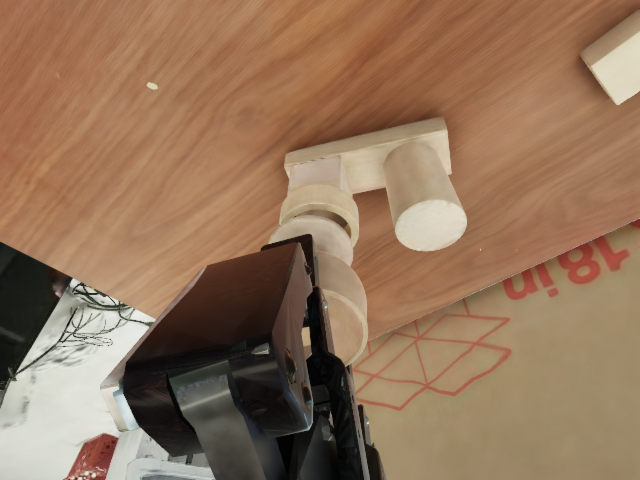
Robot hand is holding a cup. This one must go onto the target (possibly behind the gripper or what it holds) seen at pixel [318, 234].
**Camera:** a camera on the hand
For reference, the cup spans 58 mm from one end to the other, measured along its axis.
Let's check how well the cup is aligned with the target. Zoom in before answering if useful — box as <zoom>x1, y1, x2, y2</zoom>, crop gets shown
<zoom>190, 150, 420, 380</zoom>
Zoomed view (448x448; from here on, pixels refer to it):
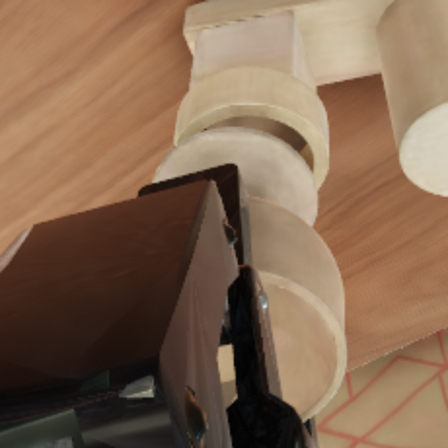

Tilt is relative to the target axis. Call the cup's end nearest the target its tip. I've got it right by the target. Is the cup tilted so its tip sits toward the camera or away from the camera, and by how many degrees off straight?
Tip away from the camera, 13°

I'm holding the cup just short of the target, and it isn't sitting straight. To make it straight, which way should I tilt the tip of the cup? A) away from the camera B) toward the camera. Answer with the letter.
B

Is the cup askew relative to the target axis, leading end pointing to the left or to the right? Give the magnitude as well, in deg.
1° left

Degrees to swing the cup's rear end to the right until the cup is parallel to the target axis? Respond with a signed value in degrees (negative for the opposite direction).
-1

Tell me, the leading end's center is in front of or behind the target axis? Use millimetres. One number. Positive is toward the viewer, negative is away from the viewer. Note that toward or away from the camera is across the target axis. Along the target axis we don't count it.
-2.1

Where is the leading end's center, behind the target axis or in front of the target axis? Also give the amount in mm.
2.1 mm behind

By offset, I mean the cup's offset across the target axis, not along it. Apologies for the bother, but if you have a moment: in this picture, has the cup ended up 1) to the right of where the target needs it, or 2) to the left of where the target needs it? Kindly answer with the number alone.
2
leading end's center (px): (234, 196)
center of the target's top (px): (250, 163)
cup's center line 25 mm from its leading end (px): (232, 258)
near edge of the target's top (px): (254, 103)
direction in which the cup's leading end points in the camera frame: [0.00, -0.54, 0.84]
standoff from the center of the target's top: 9.9 mm
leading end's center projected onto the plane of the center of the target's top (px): (235, 168)
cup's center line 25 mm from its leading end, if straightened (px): (229, 275)
